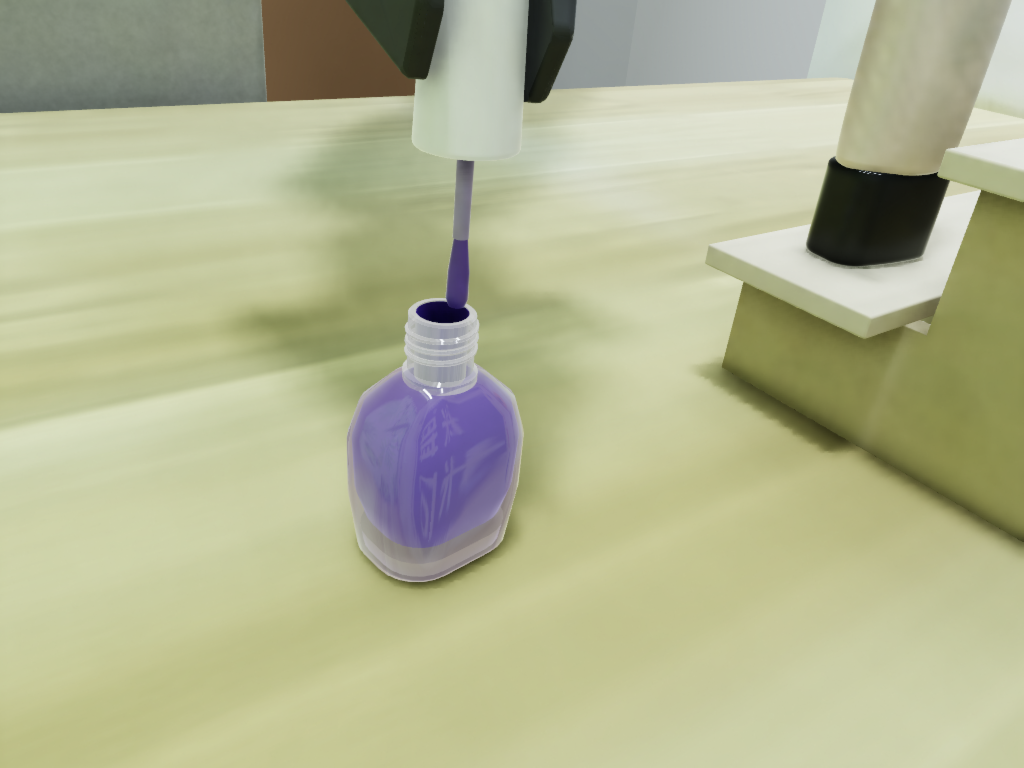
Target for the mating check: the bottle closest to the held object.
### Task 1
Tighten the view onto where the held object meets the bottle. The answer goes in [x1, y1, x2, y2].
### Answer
[350, 150, 550, 350]
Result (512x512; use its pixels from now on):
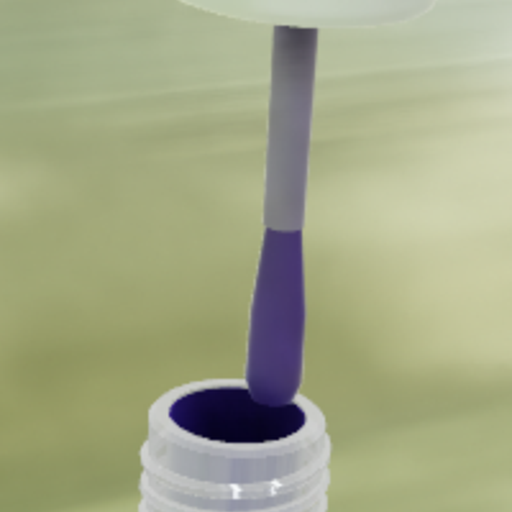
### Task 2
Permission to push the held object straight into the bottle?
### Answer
No. Move the held object 2 mm left. Then push it straight in.
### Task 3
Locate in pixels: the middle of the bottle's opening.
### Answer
(237, 413)
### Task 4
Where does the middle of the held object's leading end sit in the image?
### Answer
(272, 398)
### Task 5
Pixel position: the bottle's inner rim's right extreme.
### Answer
(304, 417)
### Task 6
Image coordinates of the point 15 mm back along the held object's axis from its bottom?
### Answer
(285, 187)
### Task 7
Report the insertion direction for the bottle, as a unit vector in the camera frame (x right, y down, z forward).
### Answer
[-0.09, 0.86, 0.50]
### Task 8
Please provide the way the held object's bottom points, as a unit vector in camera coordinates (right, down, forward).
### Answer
[-0.09, 0.87, 0.49]
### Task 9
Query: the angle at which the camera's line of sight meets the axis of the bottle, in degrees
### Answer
65
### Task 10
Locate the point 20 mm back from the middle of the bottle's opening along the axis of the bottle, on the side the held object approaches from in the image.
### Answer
(251, 125)
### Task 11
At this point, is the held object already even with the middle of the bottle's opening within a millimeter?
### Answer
Yes
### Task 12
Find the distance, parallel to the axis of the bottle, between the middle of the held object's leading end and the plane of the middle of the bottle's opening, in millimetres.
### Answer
0 mm
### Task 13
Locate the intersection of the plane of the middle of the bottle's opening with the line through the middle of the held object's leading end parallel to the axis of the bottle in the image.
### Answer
(272, 404)
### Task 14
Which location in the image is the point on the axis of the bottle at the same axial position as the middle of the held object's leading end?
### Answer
(238, 407)
